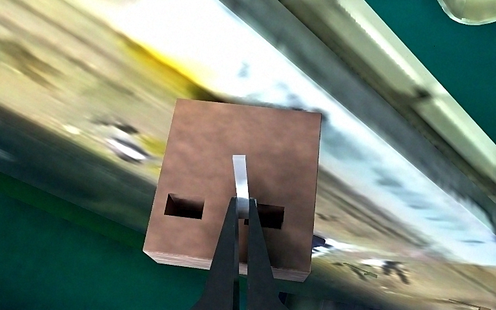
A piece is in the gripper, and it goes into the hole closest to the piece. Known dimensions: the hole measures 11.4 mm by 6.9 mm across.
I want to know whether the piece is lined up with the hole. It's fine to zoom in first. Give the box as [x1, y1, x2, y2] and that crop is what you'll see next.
[190, 120, 350, 280]
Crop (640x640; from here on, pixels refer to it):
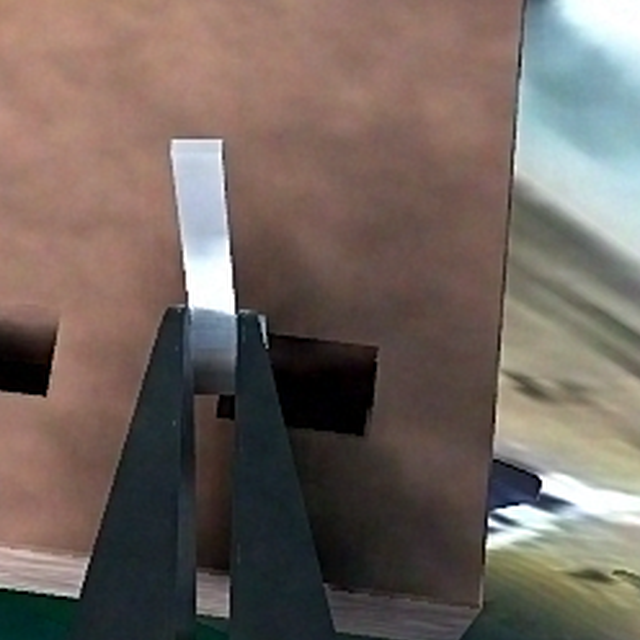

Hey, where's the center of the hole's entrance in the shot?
[297, 381]

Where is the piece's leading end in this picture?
[218, 379]

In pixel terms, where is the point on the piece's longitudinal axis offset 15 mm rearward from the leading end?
[207, 271]

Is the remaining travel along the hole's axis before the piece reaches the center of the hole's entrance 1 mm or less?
No

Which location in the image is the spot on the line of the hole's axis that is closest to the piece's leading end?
[298, 368]

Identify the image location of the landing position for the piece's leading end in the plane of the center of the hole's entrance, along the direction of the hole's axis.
[220, 392]

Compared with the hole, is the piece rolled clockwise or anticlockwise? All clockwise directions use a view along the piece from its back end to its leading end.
Anticlockwise

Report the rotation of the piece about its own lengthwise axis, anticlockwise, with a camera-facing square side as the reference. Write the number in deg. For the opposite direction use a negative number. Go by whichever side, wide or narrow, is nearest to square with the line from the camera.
-7

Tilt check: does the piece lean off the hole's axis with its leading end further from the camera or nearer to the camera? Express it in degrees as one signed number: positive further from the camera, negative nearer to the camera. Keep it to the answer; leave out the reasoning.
-12

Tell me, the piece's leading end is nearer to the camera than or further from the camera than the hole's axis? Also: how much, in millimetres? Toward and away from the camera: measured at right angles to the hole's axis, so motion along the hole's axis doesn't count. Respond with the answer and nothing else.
0.7 mm nearer

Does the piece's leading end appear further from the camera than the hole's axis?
No
